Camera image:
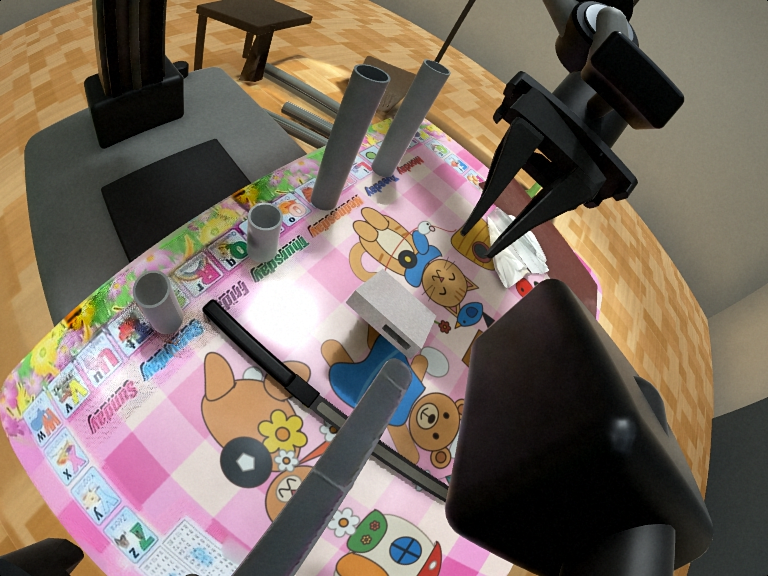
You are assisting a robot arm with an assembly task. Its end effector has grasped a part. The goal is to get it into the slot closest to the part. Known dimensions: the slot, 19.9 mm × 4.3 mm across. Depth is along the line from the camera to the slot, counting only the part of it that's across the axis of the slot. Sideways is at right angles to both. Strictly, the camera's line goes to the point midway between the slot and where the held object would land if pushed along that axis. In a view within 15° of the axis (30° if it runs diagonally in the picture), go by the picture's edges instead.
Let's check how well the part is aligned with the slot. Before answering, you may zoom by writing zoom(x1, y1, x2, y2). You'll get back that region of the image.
zoom(270, 270, 450, 450)
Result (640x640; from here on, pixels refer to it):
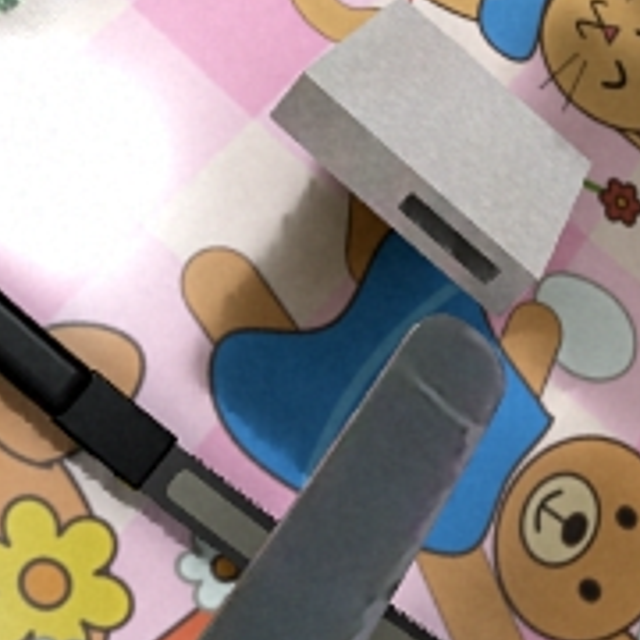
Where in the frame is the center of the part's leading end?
(474, 336)
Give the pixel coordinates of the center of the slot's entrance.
(449, 239)
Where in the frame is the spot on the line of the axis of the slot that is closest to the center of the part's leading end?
(444, 247)
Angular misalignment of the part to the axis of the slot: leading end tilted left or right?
Right
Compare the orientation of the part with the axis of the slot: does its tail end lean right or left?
Left
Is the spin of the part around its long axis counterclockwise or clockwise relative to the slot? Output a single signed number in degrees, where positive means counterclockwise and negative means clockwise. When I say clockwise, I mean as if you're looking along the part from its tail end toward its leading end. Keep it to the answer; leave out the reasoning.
-2
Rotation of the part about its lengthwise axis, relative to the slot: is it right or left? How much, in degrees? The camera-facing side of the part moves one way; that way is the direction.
Right, 2°
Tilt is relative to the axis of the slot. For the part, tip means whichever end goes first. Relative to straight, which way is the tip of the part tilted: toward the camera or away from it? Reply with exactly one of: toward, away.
toward
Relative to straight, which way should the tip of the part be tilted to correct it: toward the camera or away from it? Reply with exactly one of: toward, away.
away
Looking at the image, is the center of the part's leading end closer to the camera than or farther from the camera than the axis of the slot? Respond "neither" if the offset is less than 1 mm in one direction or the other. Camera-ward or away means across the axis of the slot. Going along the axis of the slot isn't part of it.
Farther
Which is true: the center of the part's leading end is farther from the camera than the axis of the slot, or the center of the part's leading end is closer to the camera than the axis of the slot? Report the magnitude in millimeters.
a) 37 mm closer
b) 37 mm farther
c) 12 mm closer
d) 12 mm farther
d
